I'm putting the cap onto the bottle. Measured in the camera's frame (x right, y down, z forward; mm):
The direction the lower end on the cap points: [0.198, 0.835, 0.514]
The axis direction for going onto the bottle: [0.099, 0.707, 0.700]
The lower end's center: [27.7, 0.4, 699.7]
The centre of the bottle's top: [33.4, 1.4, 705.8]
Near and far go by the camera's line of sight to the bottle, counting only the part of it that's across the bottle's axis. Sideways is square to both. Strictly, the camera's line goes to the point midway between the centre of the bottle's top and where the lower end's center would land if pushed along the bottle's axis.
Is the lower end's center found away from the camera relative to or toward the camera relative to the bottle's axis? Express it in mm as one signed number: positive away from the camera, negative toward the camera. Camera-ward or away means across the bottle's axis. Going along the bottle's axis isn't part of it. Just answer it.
-3

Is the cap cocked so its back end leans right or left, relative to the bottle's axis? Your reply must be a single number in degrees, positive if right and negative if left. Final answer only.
-5

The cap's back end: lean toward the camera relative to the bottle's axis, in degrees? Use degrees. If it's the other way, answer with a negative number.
-13

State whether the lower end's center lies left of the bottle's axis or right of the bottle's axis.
left
